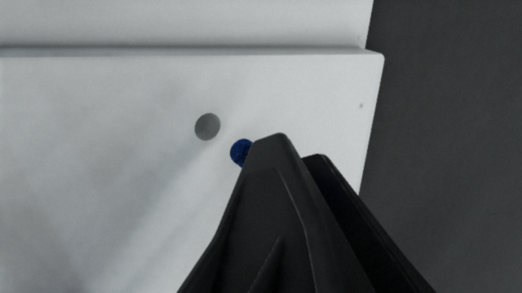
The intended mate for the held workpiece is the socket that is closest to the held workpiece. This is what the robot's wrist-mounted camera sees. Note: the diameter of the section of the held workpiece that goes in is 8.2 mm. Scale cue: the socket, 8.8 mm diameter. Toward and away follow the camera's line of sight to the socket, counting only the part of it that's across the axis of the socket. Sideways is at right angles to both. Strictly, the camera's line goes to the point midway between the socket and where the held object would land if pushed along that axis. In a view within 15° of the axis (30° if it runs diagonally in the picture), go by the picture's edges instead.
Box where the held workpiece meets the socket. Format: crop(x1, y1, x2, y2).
crop(170, 110, 280, 220)
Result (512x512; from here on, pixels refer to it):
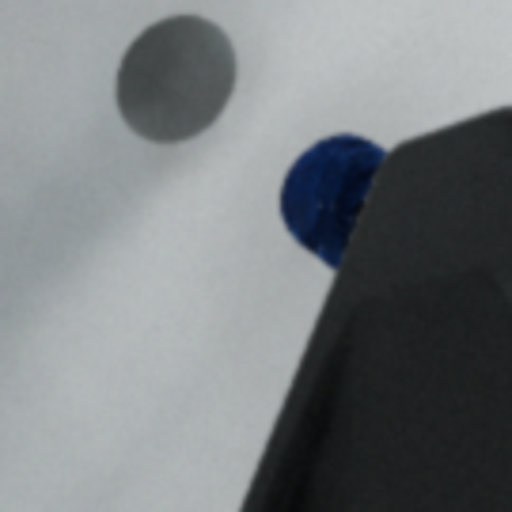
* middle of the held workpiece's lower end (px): (334, 191)
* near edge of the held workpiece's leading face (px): (287, 160)
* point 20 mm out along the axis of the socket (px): (329, 182)
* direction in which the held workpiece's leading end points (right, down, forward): [-0.46, -0.28, 0.85]
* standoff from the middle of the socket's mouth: 14 mm
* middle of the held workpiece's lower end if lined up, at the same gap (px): (284, 152)
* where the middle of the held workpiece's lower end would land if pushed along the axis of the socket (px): (226, 118)
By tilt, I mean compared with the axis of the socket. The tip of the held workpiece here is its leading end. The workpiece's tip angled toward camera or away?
away
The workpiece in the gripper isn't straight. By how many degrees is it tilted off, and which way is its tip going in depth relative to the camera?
8°, tip away from the camera
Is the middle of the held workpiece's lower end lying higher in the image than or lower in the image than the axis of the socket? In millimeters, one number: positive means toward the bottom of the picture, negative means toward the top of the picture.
0
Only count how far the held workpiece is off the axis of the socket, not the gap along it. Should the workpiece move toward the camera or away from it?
toward
